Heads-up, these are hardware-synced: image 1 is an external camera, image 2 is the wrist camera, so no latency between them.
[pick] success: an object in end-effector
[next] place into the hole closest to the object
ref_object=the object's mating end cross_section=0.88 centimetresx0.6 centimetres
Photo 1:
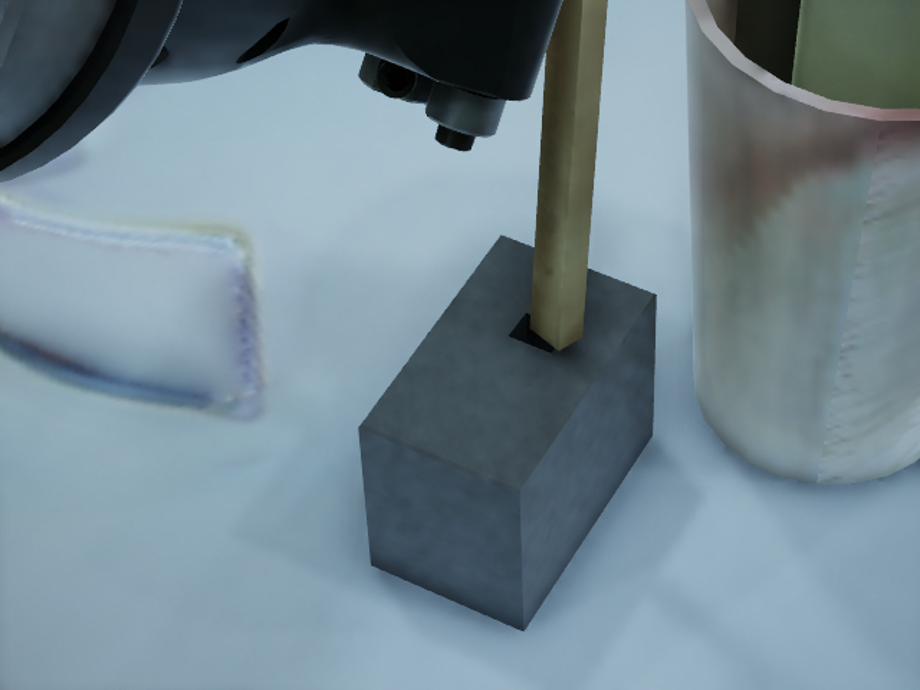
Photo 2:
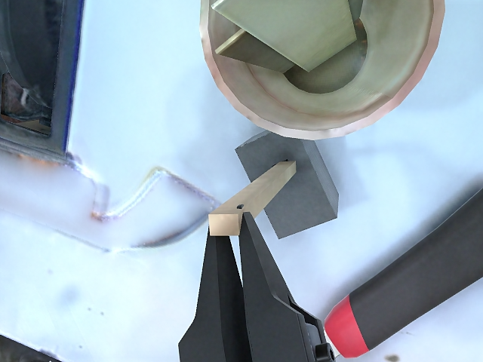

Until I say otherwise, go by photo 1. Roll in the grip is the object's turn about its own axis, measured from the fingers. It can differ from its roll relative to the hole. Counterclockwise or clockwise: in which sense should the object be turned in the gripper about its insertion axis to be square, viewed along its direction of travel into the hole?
Counterclockwise

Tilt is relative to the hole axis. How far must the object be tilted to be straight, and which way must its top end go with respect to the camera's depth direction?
3.9 degrees, top end toward the camera

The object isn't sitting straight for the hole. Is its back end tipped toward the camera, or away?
Away

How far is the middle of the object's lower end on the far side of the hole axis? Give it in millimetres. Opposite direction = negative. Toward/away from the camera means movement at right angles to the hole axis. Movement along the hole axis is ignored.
-2.0

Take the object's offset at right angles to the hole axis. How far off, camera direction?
2.0 mm too close to the camera.

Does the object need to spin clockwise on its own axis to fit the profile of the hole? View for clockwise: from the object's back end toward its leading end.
No

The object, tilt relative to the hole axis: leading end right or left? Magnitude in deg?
3.1° left
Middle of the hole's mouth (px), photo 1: (538, 332)
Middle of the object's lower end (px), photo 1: (555, 333)
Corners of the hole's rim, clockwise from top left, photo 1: (525, 312), (569, 329), (552, 353), (508, 336)
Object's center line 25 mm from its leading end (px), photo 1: (561, 240)
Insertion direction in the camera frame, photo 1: [0.03, 0.65, 0.76]
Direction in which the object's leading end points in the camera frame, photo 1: [-0.02, 0.70, 0.71]
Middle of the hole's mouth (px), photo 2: (281, 168)
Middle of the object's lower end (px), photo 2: (288, 166)
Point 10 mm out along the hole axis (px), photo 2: (278, 172)
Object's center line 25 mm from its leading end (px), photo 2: (279, 174)
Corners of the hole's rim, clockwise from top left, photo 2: (270, 166), (287, 159), (292, 170), (276, 177)
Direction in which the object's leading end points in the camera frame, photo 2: [0.27, -0.17, 0.95]
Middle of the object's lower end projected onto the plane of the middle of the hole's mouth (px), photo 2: (288, 165)
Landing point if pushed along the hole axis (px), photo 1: (555, 340)

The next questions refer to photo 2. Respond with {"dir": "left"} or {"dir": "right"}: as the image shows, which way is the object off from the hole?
{"dir": "right"}

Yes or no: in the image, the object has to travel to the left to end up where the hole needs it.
Yes
